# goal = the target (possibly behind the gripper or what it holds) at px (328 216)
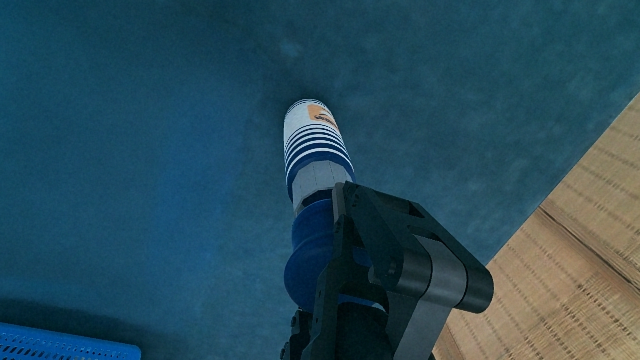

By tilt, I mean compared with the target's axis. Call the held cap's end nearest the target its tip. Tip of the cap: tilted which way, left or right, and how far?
5° to the right

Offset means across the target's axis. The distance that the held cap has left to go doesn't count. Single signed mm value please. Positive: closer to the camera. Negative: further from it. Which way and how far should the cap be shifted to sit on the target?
5.0
